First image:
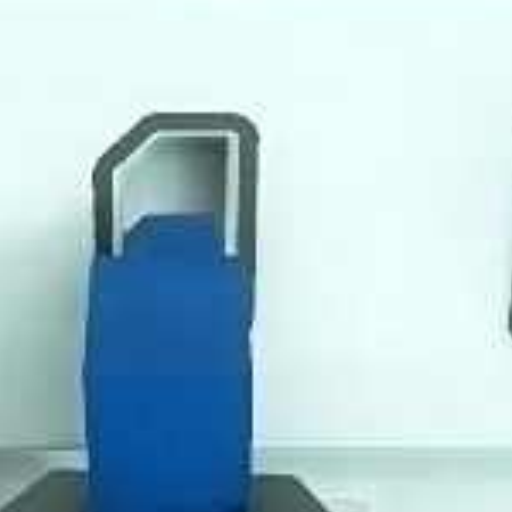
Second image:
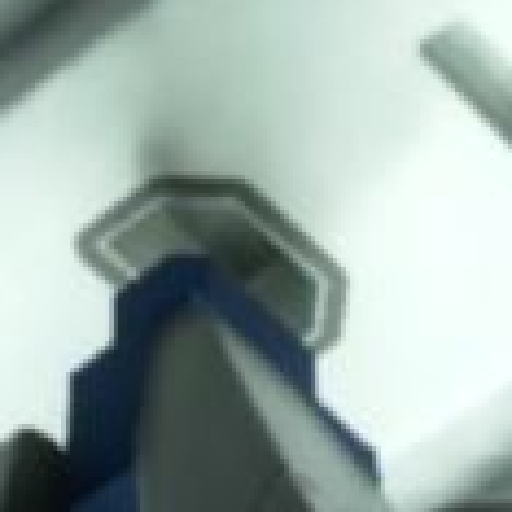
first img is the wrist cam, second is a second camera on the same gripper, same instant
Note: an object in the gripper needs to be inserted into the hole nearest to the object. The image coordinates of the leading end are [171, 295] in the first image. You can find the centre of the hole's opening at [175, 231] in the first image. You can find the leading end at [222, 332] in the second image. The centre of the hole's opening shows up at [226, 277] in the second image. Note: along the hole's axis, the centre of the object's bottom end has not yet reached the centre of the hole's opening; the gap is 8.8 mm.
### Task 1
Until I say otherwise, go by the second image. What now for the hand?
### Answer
Tilt the object's tail end 2.7° right and 3.6° to the far side, pivoting on its leading end. Shift the object 0.8 mm right and 1.7 mm to the far side. Then guide it straight in.
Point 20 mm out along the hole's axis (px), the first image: [175, 342]
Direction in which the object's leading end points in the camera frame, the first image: [0.03, -0.65, 0.76]
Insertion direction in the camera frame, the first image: [0.04, -0.59, 0.81]
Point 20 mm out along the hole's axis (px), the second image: [245, 445]
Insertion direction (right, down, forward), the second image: [-0.07, -0.58, 0.81]
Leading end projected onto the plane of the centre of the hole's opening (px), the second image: [215, 262]
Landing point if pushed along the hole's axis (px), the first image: [171, 249]
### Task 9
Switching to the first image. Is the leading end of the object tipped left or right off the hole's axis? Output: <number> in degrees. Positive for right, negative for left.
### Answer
-0.1
